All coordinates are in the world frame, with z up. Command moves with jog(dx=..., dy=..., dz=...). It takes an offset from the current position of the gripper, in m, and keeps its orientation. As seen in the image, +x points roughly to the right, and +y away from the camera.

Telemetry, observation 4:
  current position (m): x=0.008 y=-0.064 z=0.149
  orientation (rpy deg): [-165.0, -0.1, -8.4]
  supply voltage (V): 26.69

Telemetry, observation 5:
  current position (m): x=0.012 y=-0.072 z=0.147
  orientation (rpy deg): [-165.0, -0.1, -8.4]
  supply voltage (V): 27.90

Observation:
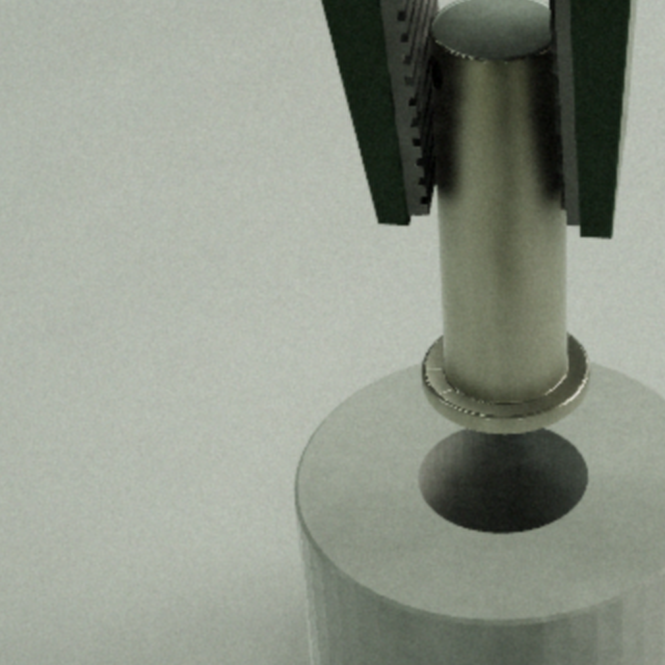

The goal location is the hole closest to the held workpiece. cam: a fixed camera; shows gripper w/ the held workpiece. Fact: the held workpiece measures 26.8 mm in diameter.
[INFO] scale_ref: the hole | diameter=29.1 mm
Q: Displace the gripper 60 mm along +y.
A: jog(dx=0.000, dy=0.060, dz=0.000)

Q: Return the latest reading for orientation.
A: [-165.0, -0.1, -8.4]
